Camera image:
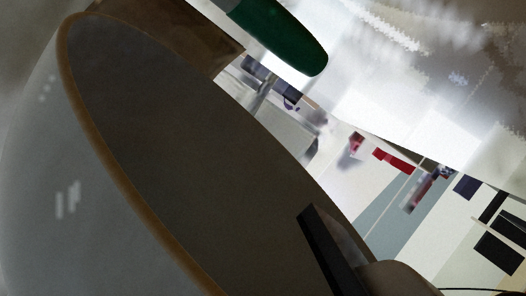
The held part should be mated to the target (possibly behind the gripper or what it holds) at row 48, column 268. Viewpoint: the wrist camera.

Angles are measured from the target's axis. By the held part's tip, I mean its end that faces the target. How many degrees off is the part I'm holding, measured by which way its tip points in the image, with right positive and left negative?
7°
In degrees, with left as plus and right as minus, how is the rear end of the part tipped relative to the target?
+7°
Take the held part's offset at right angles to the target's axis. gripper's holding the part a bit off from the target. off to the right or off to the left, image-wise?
to the right
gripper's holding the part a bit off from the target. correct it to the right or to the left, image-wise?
to the left
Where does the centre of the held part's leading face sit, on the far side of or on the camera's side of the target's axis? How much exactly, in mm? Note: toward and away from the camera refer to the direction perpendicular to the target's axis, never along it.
Hard to tell from this view: probably between 9 mm to the camera's side and 7 mm to the far side. A closer look or another angle would help.
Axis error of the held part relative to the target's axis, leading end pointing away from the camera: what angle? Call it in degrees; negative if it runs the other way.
-1
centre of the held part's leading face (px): [248, 142]
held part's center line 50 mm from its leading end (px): [175, 218]
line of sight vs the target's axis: 84°
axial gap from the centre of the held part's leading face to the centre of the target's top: 42 mm
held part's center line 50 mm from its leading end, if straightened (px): [185, 229]
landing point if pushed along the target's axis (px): [301, 70]
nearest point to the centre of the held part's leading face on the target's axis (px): [218, 117]
